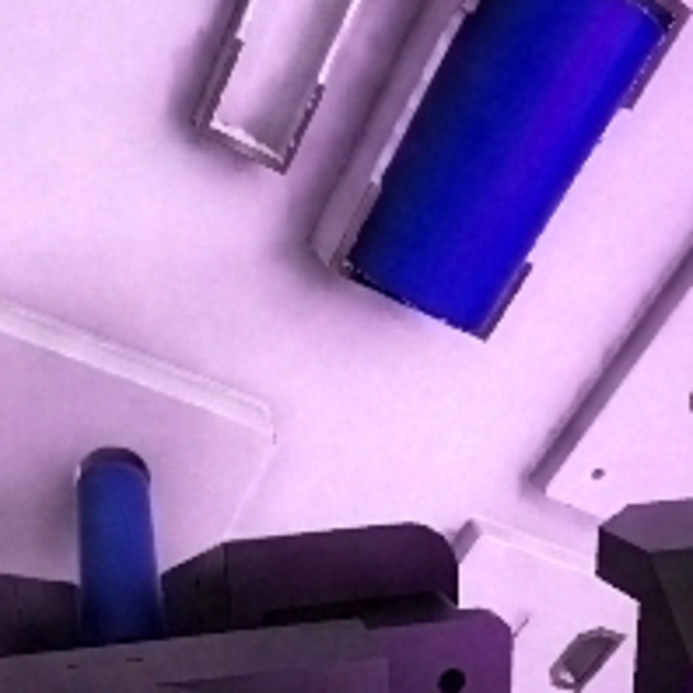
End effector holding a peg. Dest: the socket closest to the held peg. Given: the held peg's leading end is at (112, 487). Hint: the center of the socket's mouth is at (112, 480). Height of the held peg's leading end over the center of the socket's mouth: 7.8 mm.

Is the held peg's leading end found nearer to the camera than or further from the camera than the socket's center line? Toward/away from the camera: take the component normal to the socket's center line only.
Nearer

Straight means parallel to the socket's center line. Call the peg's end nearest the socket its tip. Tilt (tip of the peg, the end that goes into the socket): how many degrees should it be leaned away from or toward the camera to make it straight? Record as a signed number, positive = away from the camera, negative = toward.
12°

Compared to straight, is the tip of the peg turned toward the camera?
Yes

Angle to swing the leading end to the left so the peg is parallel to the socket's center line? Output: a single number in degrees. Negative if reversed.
-1

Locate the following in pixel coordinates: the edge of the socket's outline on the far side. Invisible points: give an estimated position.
(114, 512)

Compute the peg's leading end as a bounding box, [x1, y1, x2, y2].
[75, 459, 148, 514]

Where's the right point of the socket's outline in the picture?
(149, 479)

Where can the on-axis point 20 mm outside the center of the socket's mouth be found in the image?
(114, 527)

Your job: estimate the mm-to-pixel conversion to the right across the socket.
4.4

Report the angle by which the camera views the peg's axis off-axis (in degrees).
42

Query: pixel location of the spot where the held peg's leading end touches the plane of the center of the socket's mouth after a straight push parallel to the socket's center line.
(111, 470)
